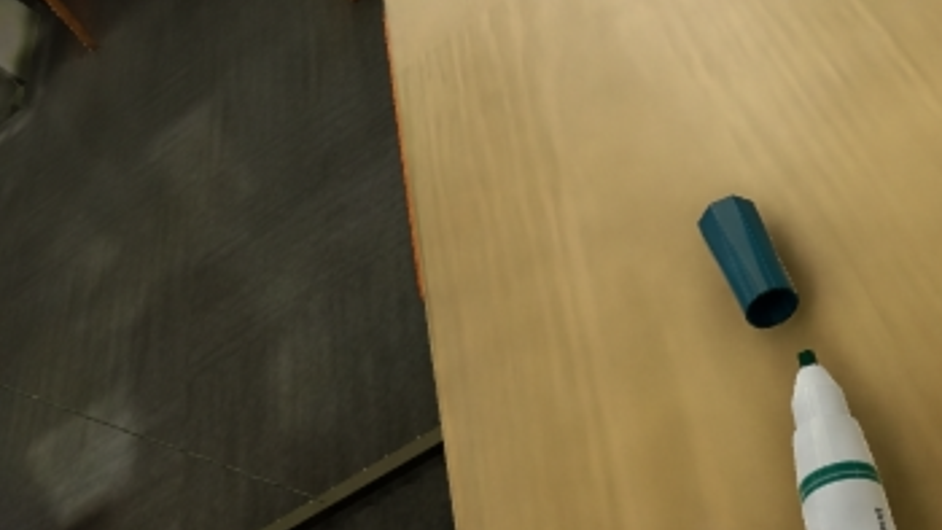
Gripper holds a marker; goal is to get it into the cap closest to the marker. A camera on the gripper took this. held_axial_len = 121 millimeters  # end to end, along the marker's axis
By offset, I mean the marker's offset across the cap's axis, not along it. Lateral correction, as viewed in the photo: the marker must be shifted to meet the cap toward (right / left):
Left

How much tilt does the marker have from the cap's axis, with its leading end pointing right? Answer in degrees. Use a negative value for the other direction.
10

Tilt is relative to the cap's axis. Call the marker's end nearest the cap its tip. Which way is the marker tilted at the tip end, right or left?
Right

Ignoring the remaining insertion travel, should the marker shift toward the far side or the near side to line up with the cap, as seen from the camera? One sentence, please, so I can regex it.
It should shift toward the far side.

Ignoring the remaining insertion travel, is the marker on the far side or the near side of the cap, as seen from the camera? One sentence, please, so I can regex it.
It is on the near side.
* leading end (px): (806, 350)
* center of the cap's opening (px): (772, 308)
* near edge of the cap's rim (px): (764, 293)
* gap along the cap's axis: 18 mm
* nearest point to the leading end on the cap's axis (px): (798, 360)
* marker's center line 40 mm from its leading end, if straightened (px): (875, 484)
